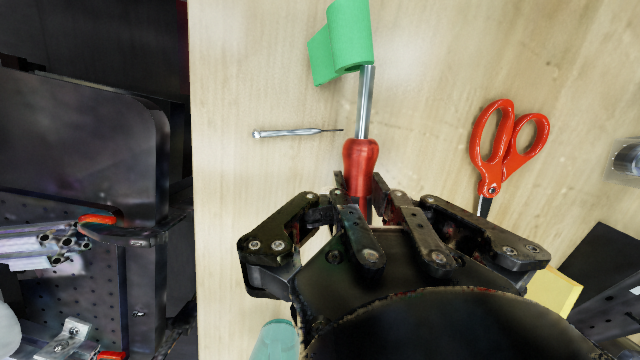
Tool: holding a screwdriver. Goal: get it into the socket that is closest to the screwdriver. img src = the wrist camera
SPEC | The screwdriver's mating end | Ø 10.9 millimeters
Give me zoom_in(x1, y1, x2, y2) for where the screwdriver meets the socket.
zoom_in(320, 20, 420, 120)
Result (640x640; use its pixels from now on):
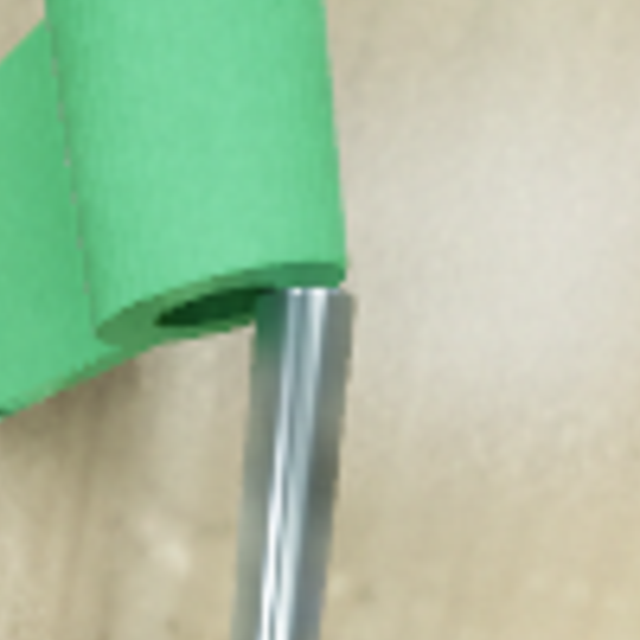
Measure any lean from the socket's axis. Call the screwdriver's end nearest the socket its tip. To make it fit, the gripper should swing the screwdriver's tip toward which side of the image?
Left
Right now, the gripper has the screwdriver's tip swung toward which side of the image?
Right
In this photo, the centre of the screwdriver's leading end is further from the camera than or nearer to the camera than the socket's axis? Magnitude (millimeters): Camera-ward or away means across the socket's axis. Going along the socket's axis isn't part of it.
Unclear from this view: probably between 16.0 mm nearer and 2.0 mm nearer. A closer look or another angle would help.
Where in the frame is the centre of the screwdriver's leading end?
(306, 297)
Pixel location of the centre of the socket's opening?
(218, 307)
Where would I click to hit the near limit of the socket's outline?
(214, 292)
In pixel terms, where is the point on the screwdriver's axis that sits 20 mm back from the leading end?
(288, 497)
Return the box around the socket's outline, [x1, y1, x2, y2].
[154, 284, 283, 327]
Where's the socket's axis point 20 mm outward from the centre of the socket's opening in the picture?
(240, 494)
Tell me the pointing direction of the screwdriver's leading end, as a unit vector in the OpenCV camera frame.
[0.02, -0.95, -0.32]
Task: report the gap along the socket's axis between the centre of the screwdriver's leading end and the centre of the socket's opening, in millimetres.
2.1
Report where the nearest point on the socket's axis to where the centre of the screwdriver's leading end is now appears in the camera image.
(220, 328)
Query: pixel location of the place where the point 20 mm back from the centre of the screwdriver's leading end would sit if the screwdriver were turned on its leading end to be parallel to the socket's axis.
(326, 493)
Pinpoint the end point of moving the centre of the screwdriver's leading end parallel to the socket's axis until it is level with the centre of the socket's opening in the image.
(303, 275)
